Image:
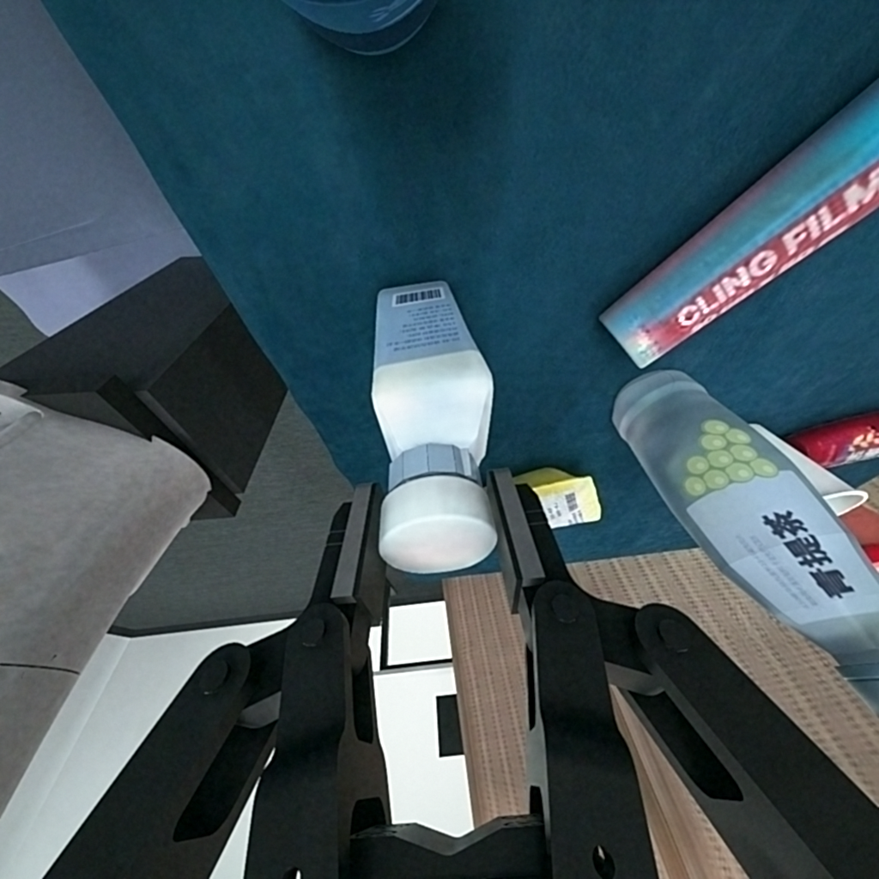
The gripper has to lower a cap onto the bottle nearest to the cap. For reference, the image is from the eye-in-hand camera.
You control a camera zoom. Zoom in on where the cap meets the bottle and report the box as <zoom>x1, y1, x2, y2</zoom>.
<zoom>380, 410, 570, 600</zoom>
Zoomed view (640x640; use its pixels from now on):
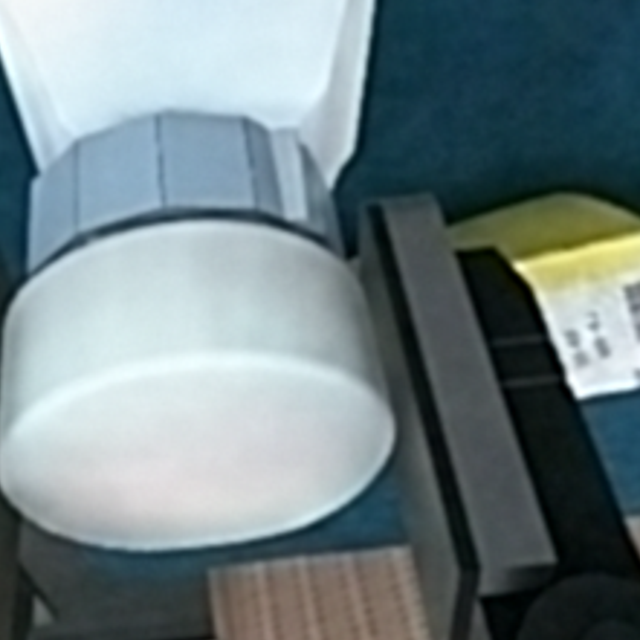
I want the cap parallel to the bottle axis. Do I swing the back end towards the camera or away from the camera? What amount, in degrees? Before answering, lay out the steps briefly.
Leading end at [187, 334]
10 mm back along its center line: [193, 429]
If it were straight, that would be at [195, 431]
The difference has a component of 2.5 px towards the camera
At about 4.63 px/mm, that's 2.5 / 4.63 = 0.5 mm
Its back end leans asin(0.5 / 10) = 3° that way, so its leading end points away from the camera
So: 3° away
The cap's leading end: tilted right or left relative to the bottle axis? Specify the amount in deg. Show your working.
Leading end at [187, 334]
10 mm back along its center line: [193, 429]
If it were straight, that would be at [195, 431]
The difference has a component of 0.9 px left
At about 10.89 px/mm, that's 0.9 / 10.89 = 0.1 mm
Its back end leans asin(0.1 / 10) = 1° that way, so its leading end points right
So: 1° right
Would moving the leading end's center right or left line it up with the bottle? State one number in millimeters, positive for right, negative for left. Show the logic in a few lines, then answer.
Leading end at [187, 334], bottle at [189, 300]
Gap along the axis ≈ 2.5 mm
Pushed straight on, it lands at [185, 311]
Its miss has a component of 4.6 px left
Scale that way ≈ 10.03 px/mm
Offset = 4.6 / 10.03 = 0.5 mm
So: 0.5
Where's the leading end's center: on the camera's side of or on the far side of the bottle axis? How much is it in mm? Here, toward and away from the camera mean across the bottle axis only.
2.1 mm to the far side
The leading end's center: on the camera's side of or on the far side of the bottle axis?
far side
